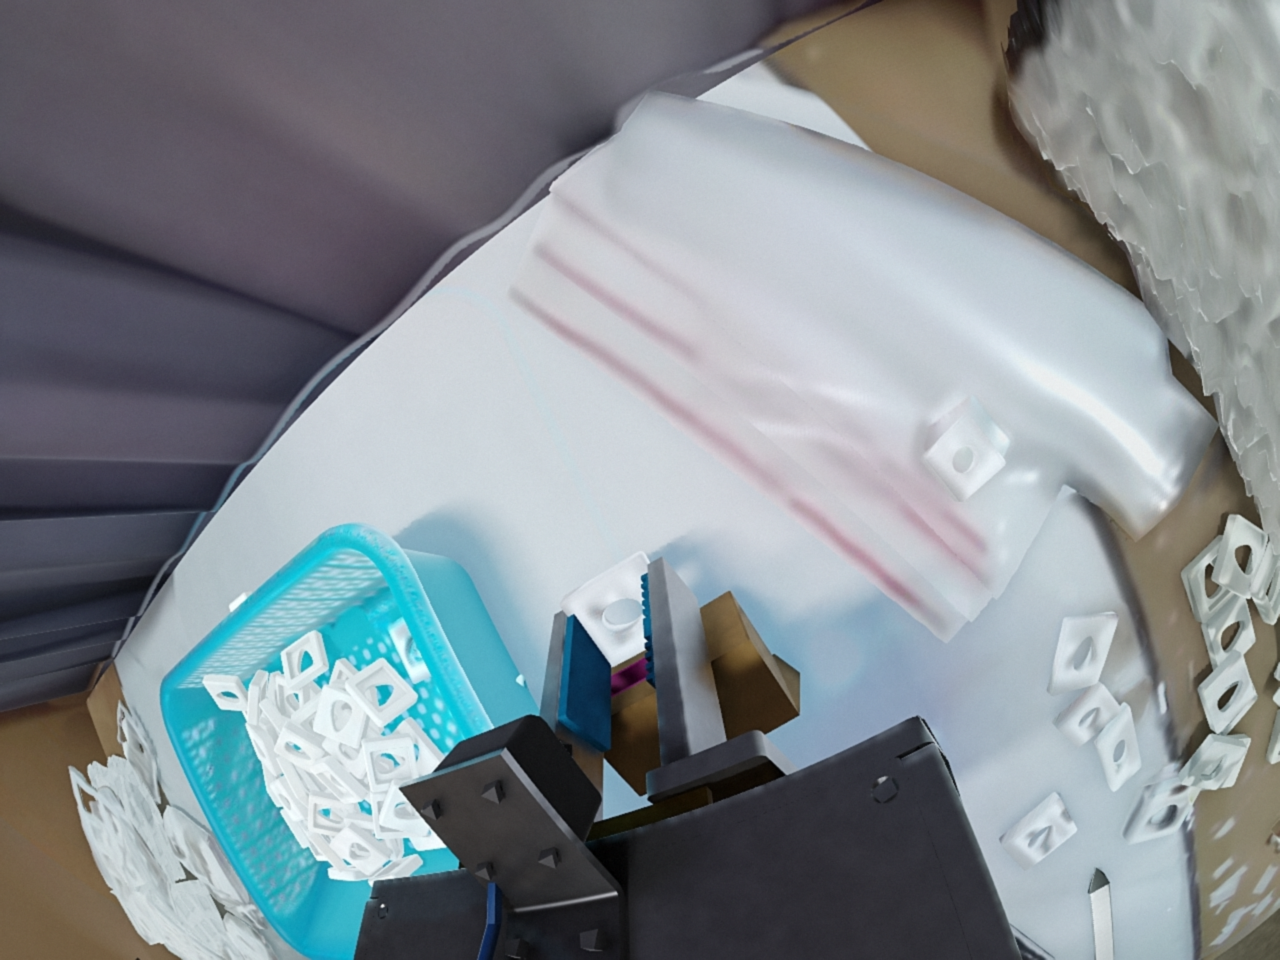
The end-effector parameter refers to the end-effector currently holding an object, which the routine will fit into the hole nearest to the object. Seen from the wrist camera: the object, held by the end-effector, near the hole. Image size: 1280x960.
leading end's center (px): [647, 645]
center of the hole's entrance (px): [647, 666]
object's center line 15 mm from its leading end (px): [623, 611]
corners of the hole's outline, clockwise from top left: [603, 681], [692, 631], [695, 649], [601, 701]
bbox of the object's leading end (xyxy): [609, 621, 684, 669]
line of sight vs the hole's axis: 64 deg
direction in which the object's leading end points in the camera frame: [0.54, 0.84, 0.10]
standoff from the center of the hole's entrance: 6.3 mm
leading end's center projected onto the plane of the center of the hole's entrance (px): [657, 658]
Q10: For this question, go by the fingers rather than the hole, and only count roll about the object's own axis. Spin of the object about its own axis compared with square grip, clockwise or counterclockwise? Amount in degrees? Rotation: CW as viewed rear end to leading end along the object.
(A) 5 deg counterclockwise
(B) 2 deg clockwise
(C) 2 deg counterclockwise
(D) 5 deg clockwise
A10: A
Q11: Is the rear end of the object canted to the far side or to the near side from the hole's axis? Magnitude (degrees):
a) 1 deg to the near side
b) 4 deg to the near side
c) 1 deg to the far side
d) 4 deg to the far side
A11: d
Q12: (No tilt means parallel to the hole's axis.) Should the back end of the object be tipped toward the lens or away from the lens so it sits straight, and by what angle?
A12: Toward the lens, 4°
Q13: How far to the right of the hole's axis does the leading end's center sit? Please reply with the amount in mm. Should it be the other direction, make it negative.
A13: 4.3
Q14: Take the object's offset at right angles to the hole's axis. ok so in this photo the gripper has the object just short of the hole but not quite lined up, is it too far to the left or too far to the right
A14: too far to the right
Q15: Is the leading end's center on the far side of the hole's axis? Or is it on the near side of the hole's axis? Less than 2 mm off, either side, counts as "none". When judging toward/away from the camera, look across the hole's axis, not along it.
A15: none
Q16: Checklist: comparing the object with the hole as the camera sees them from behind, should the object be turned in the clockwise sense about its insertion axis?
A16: No
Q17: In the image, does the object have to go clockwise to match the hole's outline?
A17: No.
